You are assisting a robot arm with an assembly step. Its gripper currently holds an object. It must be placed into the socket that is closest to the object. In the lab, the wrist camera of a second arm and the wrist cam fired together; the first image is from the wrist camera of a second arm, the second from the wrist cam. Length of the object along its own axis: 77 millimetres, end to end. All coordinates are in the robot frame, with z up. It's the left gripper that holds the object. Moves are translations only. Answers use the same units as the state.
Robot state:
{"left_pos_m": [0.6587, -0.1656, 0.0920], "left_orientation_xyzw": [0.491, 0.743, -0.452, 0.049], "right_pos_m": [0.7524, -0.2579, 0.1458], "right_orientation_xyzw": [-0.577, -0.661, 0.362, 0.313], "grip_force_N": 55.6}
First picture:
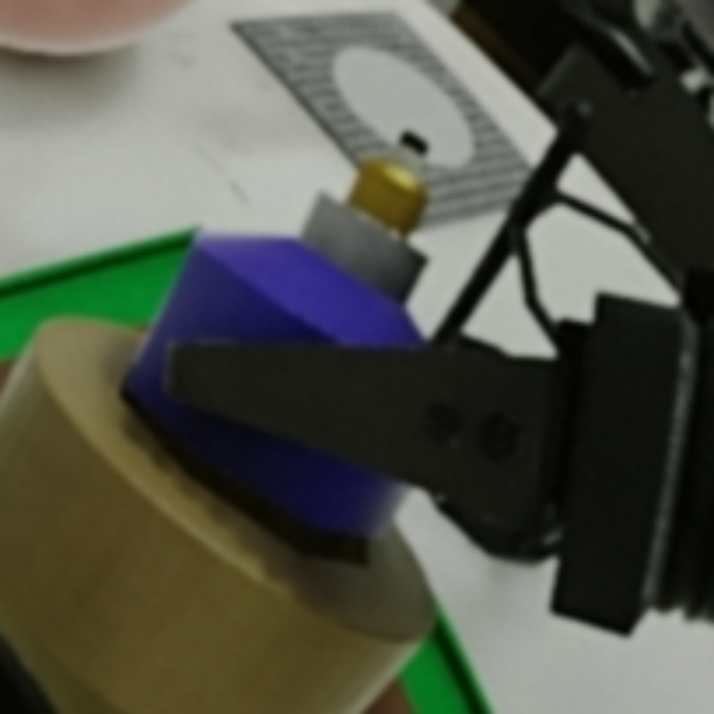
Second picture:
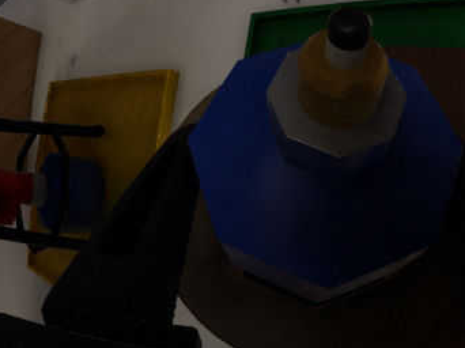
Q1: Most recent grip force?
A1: 55.6 N
